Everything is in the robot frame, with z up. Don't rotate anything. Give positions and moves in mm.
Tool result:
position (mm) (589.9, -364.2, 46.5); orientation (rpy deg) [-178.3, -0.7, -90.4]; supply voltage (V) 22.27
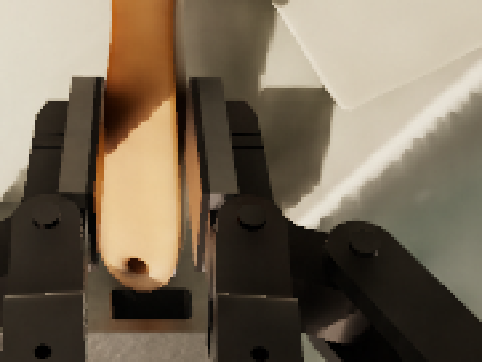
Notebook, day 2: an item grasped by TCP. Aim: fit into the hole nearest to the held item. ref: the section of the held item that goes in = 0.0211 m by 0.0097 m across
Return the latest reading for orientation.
[-178.3, -0.7, -90.4]
